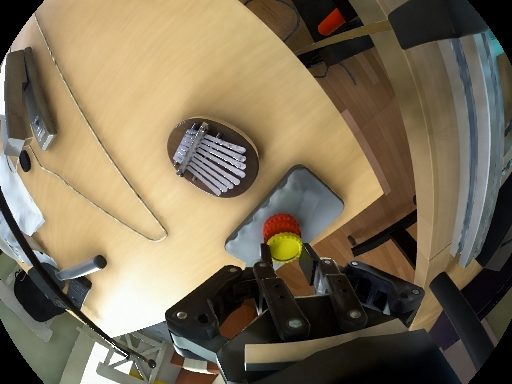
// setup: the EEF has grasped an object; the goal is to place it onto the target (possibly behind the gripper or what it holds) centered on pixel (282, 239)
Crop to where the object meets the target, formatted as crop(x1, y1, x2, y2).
crop(240, 200, 340, 300)
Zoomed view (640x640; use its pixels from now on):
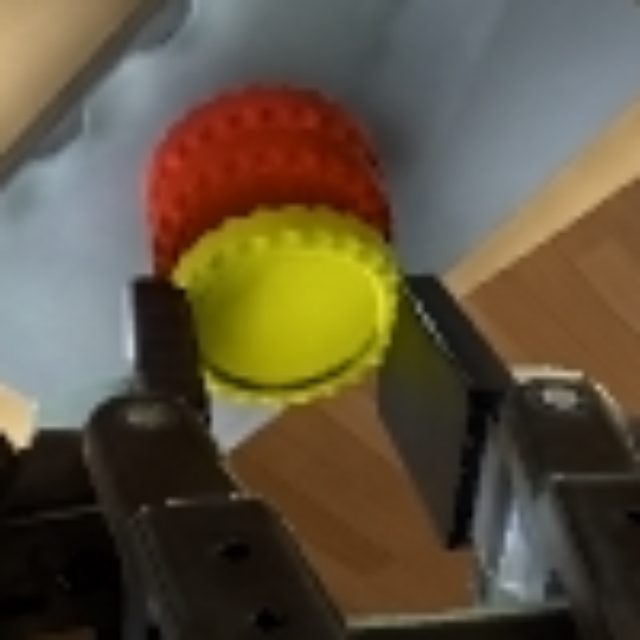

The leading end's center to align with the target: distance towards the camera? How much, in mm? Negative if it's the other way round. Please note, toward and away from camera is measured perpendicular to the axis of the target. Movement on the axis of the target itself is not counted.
8

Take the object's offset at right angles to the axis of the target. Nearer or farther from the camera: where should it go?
nearer
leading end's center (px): [282, 295]
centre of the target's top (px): [274, 251]
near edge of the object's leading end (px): [265, 205]
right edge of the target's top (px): [395, 226]
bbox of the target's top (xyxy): [153, 153, 393, 337]
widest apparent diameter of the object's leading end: 238 px
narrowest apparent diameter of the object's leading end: 171 px
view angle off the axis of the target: 42°
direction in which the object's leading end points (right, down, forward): [-0.02, -0.45, 0.89]
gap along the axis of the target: 0 mm
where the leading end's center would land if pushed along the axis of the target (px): [282, 294]
